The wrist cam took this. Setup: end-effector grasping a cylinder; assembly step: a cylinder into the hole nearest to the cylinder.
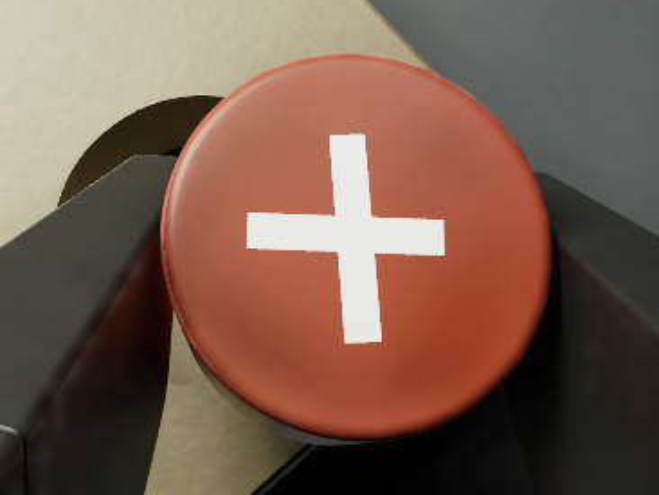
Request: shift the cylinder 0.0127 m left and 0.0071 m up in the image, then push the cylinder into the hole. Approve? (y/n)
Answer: No. Swing the cylinder's top 3° left, pivoting on its lower end. Then make that move, and push it straight in.
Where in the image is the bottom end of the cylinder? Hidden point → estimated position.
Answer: [325, 292]
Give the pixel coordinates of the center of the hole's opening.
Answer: [200, 235]
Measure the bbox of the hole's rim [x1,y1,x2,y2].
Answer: [52, 95, 348, 386]
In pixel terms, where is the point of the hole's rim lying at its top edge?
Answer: [202, 93]
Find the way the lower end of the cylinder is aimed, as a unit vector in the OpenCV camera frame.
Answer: [-0.04, 0.32, 0.95]
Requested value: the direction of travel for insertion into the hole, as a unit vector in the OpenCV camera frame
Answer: [0.02, 0.33, 0.94]
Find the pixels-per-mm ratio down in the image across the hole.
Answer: 9.5
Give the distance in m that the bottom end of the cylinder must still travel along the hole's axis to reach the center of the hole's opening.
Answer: Hard to tell when looking along the axis: probably 0.0000 to 0.0130 m. A look from the side would help.
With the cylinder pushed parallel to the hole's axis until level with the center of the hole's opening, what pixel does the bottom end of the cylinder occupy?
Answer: [323, 303]
